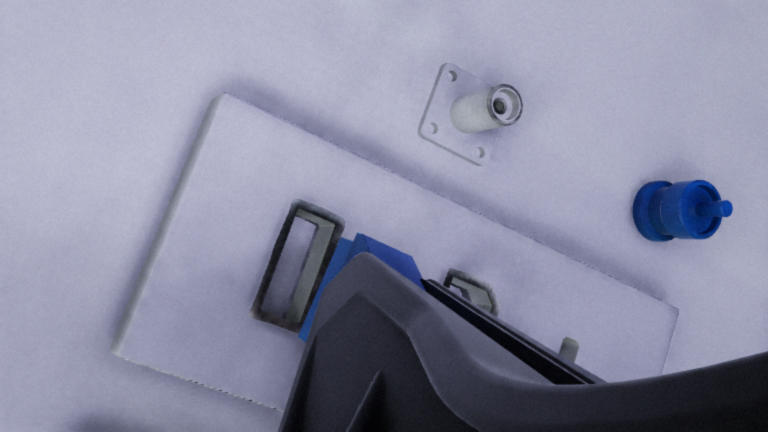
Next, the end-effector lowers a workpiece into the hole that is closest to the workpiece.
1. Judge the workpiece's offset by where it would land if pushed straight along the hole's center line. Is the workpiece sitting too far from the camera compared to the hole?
Yes

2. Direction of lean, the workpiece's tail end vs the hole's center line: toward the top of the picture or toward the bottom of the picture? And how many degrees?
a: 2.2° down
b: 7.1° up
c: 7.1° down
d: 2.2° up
c

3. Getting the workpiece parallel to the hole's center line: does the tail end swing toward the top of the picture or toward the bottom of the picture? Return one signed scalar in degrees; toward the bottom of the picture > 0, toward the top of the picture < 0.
-7.1

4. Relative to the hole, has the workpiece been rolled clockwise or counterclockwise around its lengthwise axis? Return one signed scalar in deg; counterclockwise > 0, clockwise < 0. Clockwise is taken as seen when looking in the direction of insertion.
-1.0

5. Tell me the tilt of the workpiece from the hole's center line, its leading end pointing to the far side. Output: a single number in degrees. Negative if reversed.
+3.0

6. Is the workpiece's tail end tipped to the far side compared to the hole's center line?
No
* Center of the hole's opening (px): (299,266)
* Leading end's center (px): (336,293)
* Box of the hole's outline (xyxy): [259, 206, 337, 325]
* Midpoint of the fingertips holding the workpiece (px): (377,282)
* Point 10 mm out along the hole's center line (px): (319,267)
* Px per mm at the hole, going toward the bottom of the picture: 5.4
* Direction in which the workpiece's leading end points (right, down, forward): [-0.38, -0.09, 0.92]
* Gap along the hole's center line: 0.0156 m
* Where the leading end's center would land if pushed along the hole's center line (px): (303,289)
